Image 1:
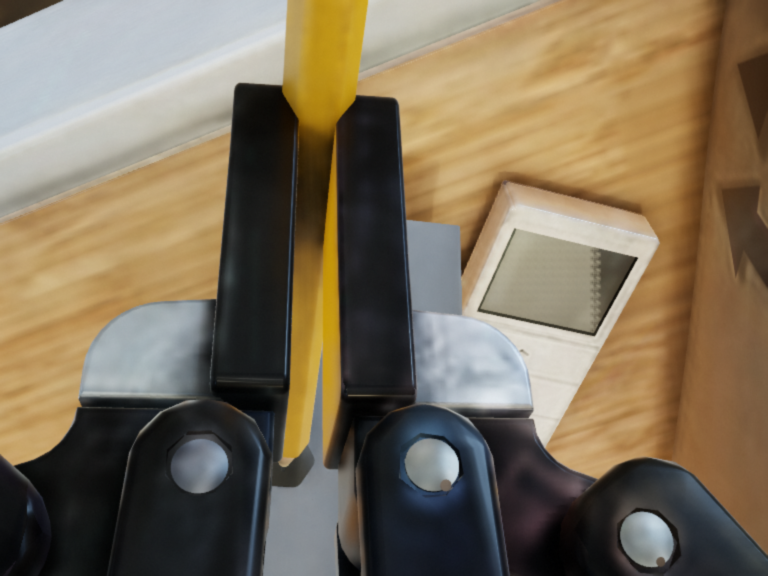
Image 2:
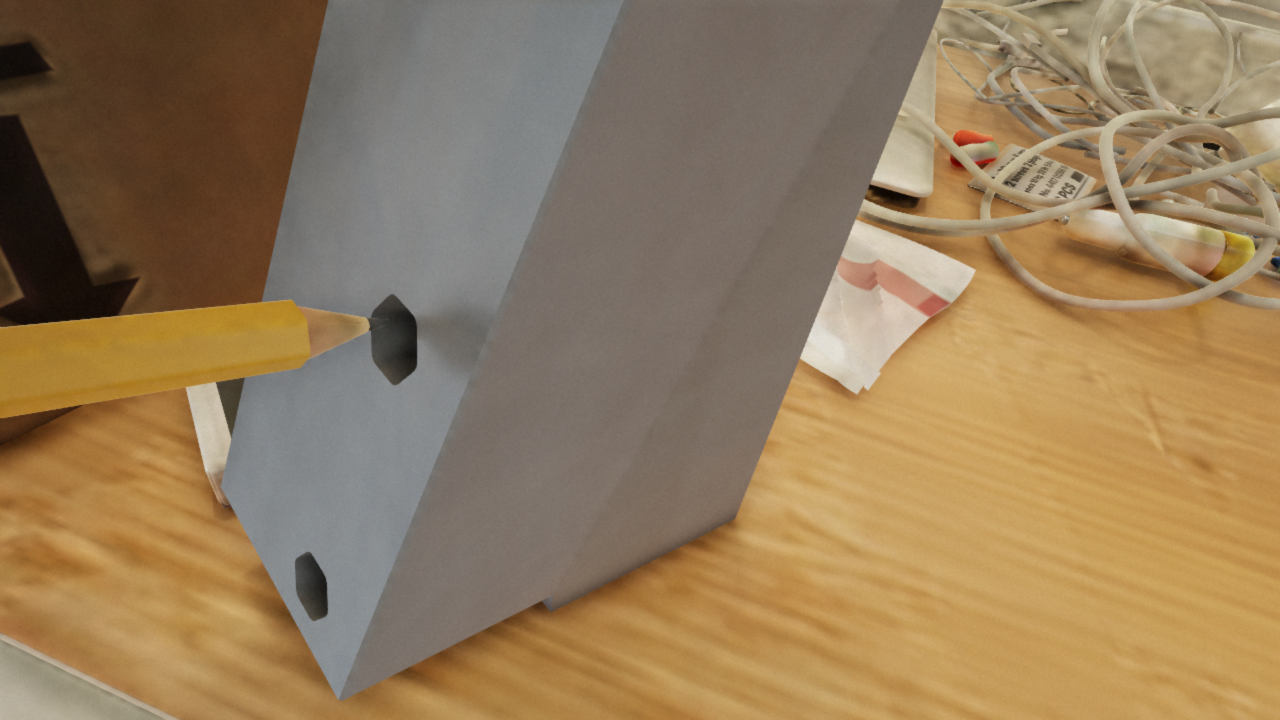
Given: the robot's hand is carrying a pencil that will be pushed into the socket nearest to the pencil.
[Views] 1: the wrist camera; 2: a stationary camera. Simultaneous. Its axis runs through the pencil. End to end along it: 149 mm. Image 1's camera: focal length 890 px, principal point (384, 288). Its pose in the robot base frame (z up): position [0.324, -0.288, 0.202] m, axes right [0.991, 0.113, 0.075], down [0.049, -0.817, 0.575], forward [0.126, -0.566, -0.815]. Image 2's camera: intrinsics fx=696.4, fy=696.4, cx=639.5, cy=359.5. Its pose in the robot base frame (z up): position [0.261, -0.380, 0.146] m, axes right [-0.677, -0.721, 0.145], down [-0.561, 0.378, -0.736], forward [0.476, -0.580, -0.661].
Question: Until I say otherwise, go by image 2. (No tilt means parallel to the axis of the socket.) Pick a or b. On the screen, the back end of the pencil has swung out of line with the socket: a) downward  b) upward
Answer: a
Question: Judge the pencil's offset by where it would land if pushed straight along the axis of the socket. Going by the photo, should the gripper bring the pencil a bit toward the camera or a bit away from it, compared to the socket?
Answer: A bit away from the camera, 1.7 mm.
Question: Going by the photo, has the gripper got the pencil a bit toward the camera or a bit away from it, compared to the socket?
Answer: A bit toward the camera, 1.7 mm.
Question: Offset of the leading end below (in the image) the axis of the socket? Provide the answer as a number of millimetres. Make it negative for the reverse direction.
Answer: -2.4
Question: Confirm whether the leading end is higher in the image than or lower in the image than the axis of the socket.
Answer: Higher
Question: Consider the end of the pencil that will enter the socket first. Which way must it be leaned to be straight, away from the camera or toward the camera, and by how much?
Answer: Away from the camera, 3°
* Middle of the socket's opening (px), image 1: (283, 458)
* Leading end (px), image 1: (283, 470)
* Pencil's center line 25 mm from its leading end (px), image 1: (290, 399)
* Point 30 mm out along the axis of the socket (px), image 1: (290, 382)
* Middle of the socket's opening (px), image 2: (393, 340)
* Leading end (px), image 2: (388, 321)
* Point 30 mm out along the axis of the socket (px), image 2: (119, 364)
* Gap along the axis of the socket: 1.4 mm
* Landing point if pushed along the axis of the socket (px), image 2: (398, 321)
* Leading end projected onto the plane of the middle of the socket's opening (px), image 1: (283, 473)
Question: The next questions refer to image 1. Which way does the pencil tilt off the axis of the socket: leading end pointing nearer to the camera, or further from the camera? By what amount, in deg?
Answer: 4° nearer
